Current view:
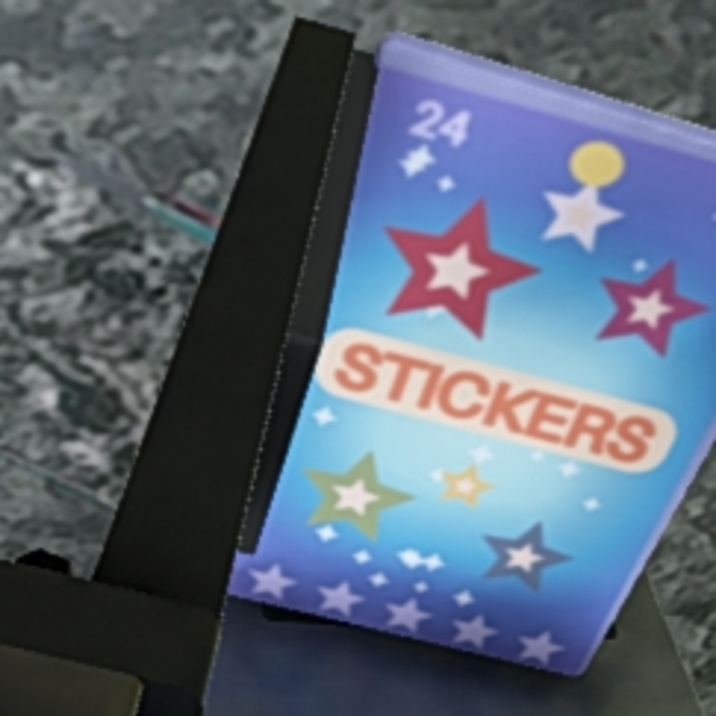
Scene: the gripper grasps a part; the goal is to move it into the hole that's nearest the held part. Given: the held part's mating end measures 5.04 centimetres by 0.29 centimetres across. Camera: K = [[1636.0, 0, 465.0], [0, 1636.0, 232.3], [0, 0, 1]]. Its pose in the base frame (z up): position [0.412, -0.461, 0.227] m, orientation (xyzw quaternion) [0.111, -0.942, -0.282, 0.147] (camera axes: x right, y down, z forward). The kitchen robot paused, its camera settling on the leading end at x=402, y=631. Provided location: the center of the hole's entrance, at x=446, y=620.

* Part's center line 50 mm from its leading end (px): x=517, y=357
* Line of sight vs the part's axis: 41°
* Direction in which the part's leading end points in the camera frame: [-0.28, 0.77, 0.58]
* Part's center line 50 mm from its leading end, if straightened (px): x=519, y=333
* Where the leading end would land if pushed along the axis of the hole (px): x=399, y=640

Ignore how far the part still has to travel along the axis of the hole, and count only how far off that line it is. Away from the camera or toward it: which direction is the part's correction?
Away from the camera.

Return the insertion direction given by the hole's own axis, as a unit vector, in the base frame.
[0.00, 1.00, 0.00]

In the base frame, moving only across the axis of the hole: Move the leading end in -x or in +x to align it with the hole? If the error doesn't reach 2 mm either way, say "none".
-x

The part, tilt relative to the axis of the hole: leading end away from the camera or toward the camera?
Away

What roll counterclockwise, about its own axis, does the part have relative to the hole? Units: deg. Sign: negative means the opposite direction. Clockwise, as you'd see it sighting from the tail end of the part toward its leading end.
-15

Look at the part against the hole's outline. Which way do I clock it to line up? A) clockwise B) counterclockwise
B

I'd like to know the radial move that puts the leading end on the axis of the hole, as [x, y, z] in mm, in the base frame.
[-7.5, 0.0, -3.9]

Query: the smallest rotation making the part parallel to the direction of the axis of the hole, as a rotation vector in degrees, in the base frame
[5, 0, -2]

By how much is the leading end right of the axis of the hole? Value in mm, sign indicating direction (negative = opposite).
-4.8
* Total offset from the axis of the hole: 8.4 mm
